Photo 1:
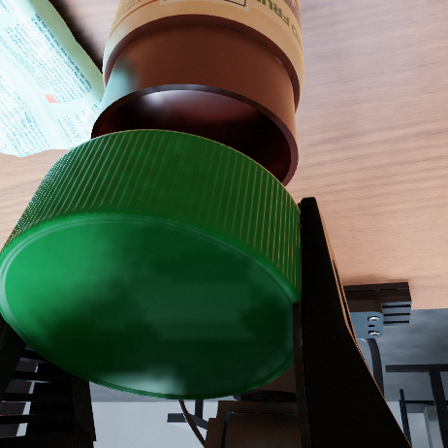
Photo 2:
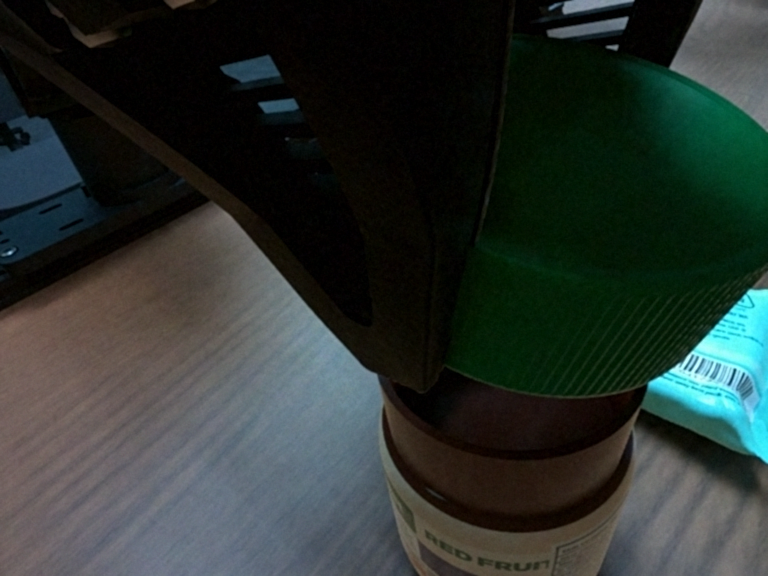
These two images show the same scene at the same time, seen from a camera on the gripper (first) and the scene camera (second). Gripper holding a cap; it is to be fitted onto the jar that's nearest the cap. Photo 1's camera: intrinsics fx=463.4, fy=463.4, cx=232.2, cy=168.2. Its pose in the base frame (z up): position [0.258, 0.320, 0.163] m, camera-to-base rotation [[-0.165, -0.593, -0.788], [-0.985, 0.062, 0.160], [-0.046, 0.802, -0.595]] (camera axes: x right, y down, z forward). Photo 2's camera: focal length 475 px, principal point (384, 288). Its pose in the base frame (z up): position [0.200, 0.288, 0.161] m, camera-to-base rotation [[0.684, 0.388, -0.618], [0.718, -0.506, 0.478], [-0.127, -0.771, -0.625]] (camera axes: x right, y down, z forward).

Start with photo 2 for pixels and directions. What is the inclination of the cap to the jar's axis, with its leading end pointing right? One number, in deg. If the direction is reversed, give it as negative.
-13

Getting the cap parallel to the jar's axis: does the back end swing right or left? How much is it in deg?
left, 13 deg

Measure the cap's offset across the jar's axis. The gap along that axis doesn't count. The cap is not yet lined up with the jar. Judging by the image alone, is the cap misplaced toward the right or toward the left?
Toward the right

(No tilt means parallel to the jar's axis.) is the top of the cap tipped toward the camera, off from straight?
yes

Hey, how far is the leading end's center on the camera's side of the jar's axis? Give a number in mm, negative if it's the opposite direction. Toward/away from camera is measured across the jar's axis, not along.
-2.5

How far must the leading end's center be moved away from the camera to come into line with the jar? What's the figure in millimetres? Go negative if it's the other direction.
-2.5

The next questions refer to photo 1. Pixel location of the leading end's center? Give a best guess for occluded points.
(171, 240)

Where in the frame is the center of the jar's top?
(195, 160)

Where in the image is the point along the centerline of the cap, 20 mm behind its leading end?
(153, 308)

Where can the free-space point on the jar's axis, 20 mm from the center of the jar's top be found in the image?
(188, 221)

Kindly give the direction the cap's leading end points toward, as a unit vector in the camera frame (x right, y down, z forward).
[0.09, -0.62, 0.78]

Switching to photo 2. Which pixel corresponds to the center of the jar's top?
(503, 340)

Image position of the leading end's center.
(520, 238)

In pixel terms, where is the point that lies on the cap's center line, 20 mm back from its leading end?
(556, 147)

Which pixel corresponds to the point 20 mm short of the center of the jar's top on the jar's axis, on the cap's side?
(506, 269)

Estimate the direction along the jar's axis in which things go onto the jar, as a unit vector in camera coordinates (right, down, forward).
[0.13, 0.77, 0.62]

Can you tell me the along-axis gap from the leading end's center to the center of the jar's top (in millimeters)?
25.8 mm

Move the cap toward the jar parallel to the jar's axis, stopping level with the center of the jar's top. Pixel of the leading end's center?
(514, 333)

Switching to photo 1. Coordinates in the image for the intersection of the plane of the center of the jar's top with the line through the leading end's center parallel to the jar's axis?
(182, 159)

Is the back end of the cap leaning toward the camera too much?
Yes
